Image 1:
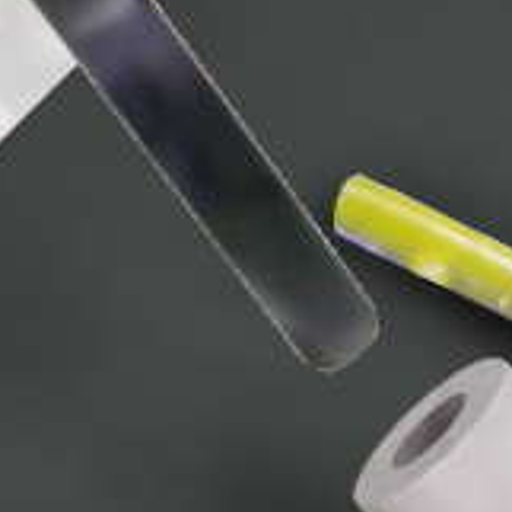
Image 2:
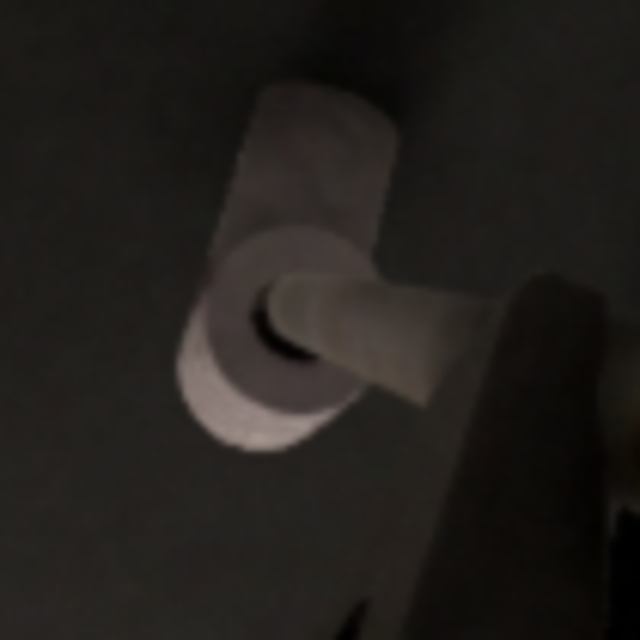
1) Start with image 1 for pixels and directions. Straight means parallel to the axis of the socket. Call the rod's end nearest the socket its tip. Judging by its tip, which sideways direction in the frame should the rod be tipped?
Right

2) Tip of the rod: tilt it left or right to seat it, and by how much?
Right by 7°

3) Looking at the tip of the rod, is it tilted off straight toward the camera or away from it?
Away
